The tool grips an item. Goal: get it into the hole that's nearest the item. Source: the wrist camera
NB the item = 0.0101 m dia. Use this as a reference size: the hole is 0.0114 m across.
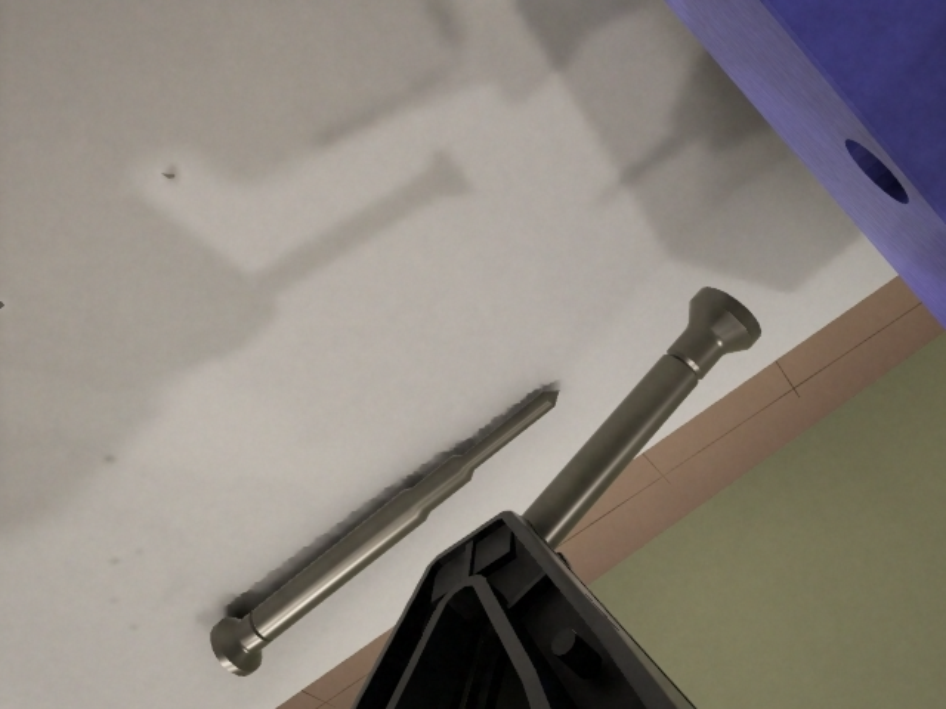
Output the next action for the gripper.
Swing the item's tail end 8° toward the top of the picture and 24° away from the viewer, pivoting on its leading end. Shift the item 1.8 mm toward the top of the picture and 2.9 mm away from the viewer. Then push it straight in.
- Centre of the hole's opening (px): (876, 171)
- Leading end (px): (731, 310)
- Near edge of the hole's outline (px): (884, 164)
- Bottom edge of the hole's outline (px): (907, 203)
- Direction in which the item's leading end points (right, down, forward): [0.67, -0.72, 0.16]
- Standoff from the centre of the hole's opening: 25.3 mm
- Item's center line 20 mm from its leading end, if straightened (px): (619, 404)
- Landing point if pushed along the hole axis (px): (890, 178)
